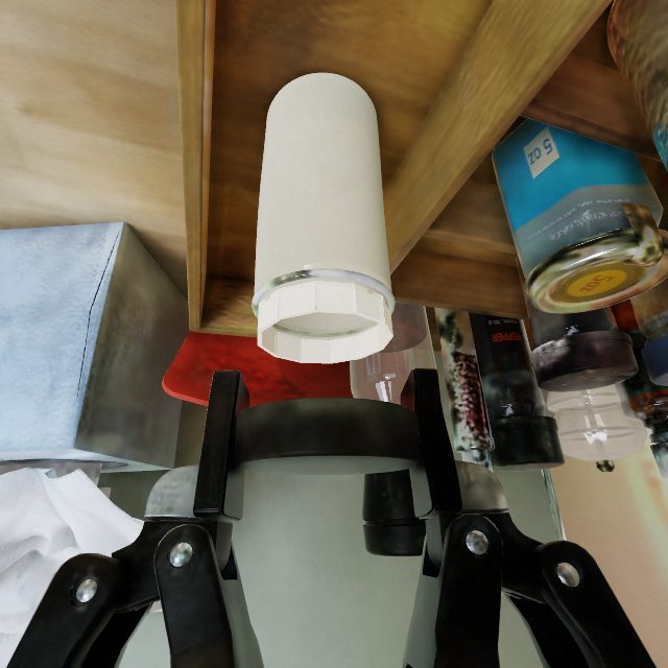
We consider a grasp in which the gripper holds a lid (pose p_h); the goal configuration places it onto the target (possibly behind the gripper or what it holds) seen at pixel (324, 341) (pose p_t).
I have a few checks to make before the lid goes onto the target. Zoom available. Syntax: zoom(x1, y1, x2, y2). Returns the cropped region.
zoom(190, 190, 490, 490)
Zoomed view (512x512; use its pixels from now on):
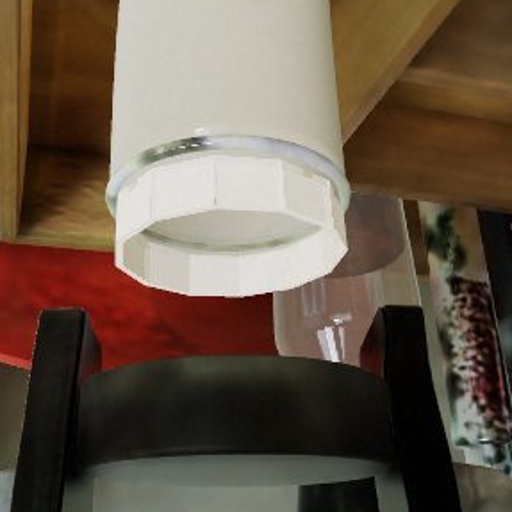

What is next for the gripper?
Shift the lid 6.4 mm away from the camera. Then push it straight on.
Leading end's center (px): [234, 391]
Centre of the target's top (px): [230, 258]
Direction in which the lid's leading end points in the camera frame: [-0.02, -0.91, 0.41]
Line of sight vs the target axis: 67°
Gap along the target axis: 27.0 mm
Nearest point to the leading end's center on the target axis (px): [234, 399]
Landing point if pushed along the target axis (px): [230, 245]
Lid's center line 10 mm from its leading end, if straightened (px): [236, 453]
